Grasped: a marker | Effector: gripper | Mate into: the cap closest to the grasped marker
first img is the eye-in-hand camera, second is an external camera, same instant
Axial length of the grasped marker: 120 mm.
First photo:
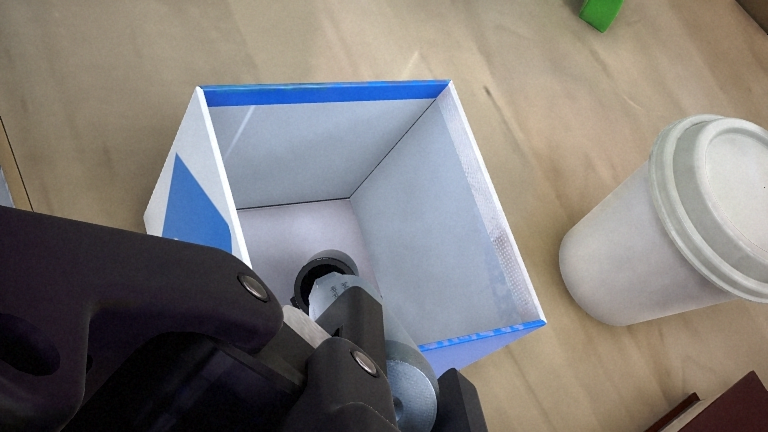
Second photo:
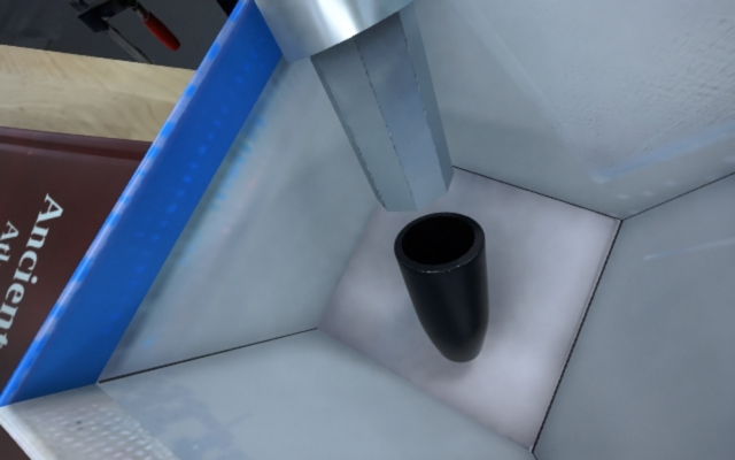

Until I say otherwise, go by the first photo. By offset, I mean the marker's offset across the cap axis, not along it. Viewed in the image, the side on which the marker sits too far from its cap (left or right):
Right
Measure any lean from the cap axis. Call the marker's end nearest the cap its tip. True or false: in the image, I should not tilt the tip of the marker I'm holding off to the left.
True
